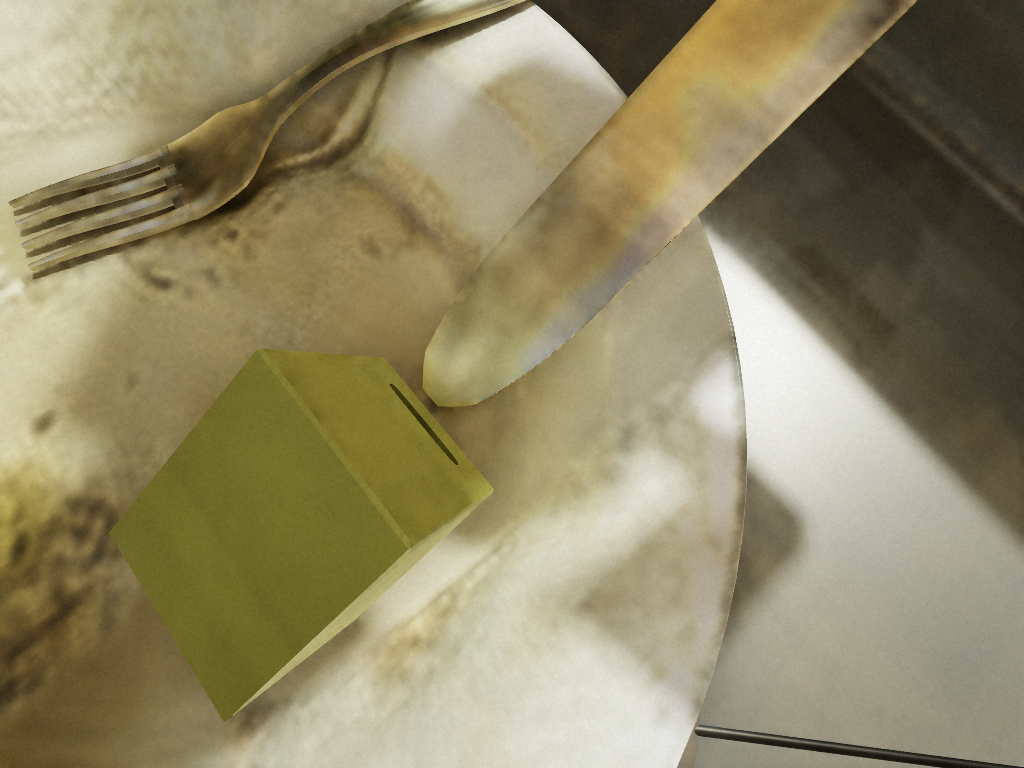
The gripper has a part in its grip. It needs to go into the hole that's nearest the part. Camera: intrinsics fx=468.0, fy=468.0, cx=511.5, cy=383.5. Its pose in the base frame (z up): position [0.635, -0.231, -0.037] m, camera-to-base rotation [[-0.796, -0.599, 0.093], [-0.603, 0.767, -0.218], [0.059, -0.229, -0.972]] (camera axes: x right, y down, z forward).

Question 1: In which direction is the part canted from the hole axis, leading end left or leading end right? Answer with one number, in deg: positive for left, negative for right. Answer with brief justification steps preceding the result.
Leading end at [430, 396]
50 mm back along its center line: [683, 139]
If it were straight, that would be at [678, 138]
The difference has a component of 4.2 px right
At about 7.73 px/mm, that's 4.2 / 7.73 = 0.5 mm
Its tail end leans asin(0.5 / 50) = 1° that way, so its leading end points left
Answer: 1
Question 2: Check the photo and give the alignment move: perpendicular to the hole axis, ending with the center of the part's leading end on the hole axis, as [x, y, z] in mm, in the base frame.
[-1.2, -2.8, -6.3]
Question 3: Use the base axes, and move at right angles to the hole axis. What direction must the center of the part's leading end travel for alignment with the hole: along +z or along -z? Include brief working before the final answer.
Move right ≈ 2.2 mm, along [-0.98, 0.08, -0.20]
Move farther from the camera ≈ 6.6 mm, along [0.15, -0.45, -0.88]
z: 2.2 × -0.2 + 6.6 × -0.88 = -6.2 mm
Answer: -z
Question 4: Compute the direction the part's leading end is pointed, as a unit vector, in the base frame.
[0.18, 0.88, -0.44]
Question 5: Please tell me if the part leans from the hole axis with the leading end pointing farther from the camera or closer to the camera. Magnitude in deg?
1° farther
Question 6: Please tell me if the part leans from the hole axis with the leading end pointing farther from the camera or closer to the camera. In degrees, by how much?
1° farther
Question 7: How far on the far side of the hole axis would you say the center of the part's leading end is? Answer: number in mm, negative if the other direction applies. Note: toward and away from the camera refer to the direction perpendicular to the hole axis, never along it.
-6.6
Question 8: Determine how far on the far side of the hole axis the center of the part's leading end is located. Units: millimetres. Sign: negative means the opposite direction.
-6.6
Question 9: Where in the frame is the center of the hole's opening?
[423, 423]
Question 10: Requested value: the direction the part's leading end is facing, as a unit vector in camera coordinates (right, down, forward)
[-0.70, 0.67, 0.25]
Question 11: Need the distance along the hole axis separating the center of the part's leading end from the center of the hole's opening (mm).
7.0
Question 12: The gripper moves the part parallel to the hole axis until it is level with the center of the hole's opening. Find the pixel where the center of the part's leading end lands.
[401, 426]
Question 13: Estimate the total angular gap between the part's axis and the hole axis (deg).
1
